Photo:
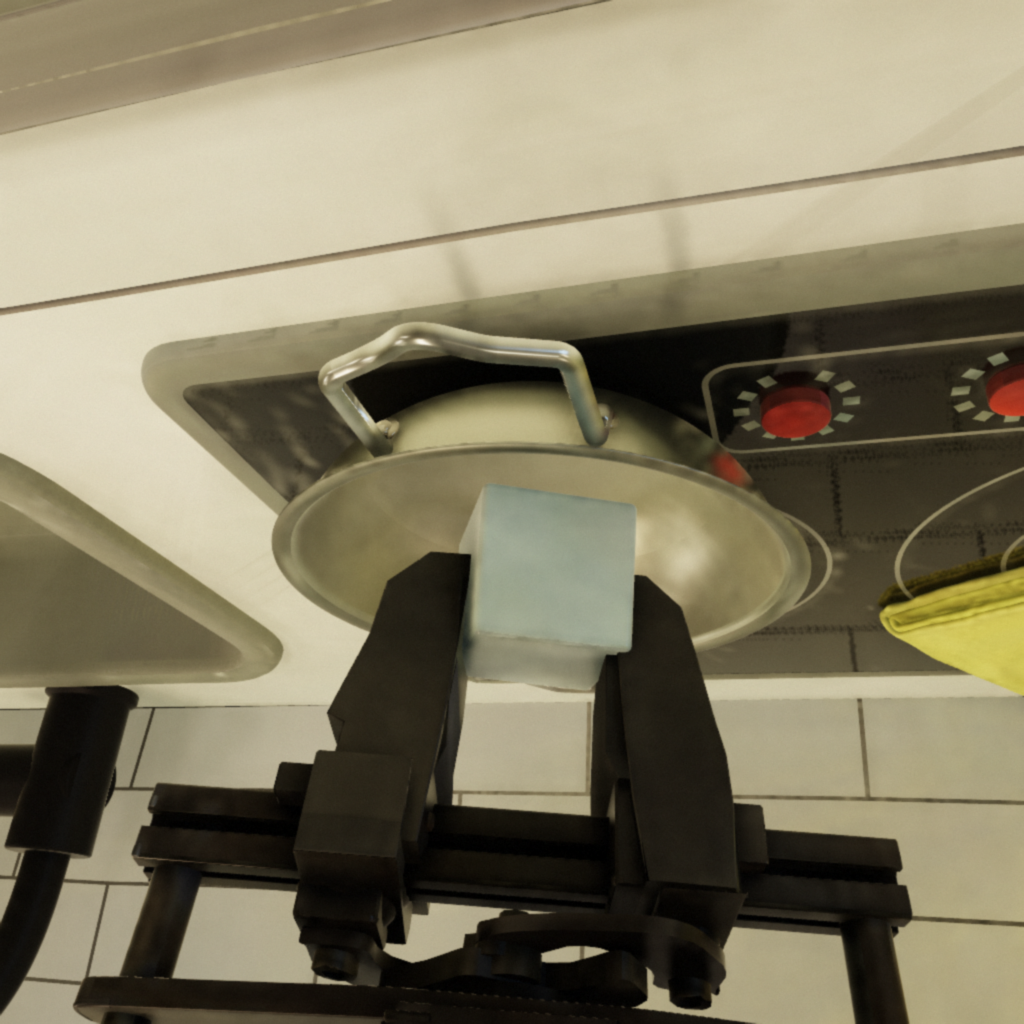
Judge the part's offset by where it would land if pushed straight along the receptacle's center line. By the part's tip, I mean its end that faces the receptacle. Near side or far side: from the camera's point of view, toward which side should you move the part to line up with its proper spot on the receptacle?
Far side
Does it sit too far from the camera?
No.
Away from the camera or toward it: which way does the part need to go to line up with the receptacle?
away
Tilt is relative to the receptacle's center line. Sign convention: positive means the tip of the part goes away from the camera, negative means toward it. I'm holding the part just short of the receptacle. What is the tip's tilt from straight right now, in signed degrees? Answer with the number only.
-2
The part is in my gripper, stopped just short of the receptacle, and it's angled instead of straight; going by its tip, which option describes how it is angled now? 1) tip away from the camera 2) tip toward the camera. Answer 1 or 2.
2
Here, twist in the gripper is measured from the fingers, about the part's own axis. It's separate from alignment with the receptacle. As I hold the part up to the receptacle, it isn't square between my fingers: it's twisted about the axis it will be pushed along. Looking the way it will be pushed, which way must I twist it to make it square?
Counterclockwise
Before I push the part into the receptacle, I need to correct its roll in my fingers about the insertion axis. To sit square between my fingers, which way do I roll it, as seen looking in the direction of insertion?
Counterclockwise
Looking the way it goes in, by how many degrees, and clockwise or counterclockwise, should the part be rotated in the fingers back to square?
It should be rotated 12° counterclockwise back to square.
